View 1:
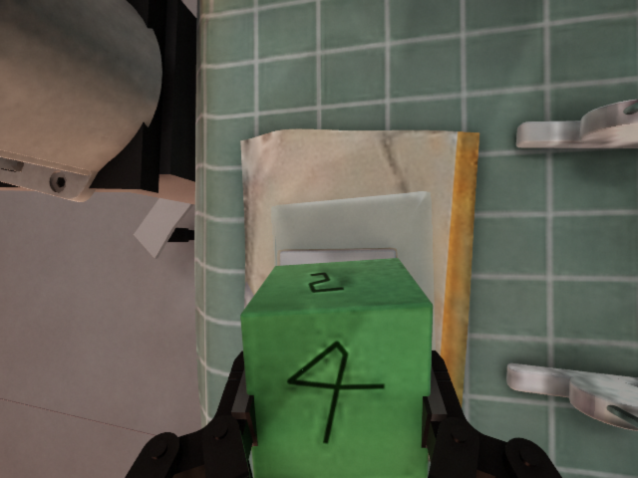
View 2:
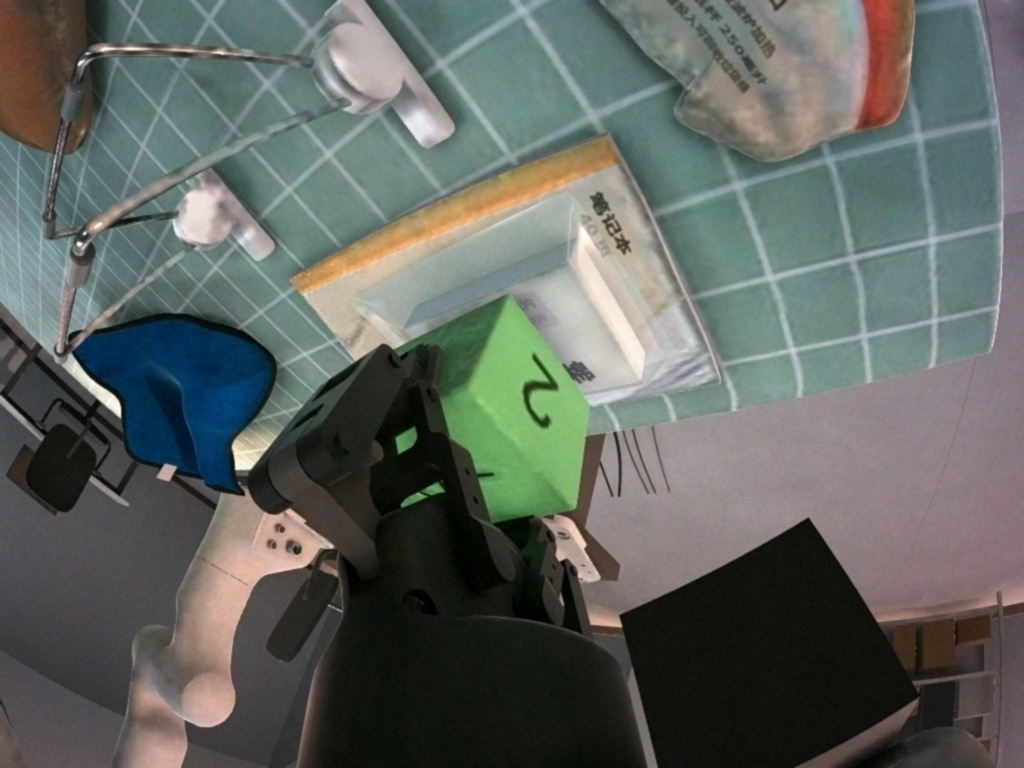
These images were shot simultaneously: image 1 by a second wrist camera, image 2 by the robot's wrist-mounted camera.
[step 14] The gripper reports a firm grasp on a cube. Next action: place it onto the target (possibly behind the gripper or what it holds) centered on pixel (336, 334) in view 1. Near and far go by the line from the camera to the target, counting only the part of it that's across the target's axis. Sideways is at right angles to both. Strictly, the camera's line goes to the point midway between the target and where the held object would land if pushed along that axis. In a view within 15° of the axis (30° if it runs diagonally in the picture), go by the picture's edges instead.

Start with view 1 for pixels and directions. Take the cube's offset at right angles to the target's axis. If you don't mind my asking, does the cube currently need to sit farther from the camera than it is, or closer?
farther
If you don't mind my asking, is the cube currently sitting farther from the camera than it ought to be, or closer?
closer
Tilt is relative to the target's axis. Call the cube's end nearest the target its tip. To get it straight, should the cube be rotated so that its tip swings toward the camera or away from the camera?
Away from the camera
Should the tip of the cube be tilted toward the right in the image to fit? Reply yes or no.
yes
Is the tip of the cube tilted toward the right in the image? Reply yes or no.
no
